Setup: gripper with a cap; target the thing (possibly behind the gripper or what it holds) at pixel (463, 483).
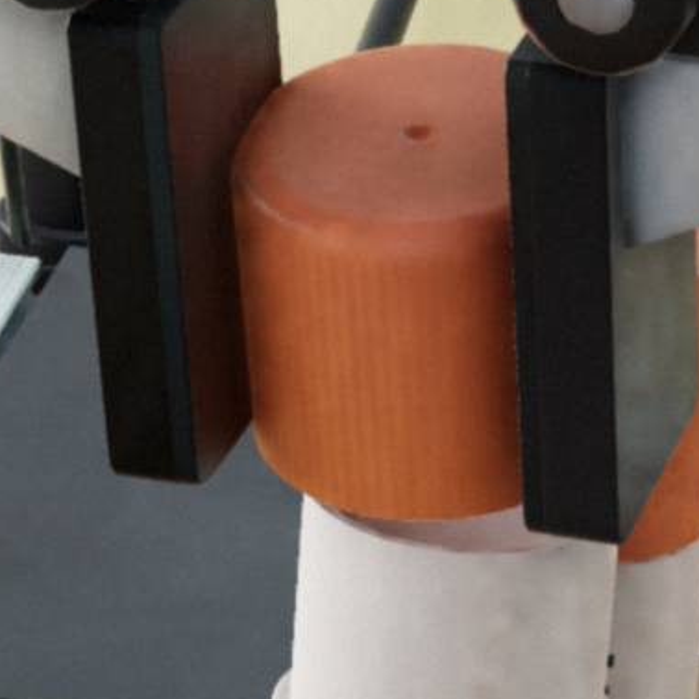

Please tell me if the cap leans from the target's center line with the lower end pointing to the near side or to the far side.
far side

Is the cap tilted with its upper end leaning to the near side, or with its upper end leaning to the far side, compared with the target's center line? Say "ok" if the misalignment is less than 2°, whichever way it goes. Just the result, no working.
near side

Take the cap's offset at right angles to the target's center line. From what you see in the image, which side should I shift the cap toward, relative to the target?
The right

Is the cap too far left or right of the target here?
left

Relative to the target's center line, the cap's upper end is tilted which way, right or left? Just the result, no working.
left

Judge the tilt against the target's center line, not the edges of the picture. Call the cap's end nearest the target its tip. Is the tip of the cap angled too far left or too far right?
Too far right

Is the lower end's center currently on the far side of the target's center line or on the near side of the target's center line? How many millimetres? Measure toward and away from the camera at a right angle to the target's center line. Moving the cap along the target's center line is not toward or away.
0 mm

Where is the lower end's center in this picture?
(437,412)

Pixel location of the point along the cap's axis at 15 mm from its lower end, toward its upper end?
(426,244)

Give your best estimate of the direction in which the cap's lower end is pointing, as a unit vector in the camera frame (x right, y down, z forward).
[0.08, 0.80, 0.60]

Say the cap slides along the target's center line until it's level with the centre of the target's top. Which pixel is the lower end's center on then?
(432,482)

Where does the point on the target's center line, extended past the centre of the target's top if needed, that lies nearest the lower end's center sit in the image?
(469,413)
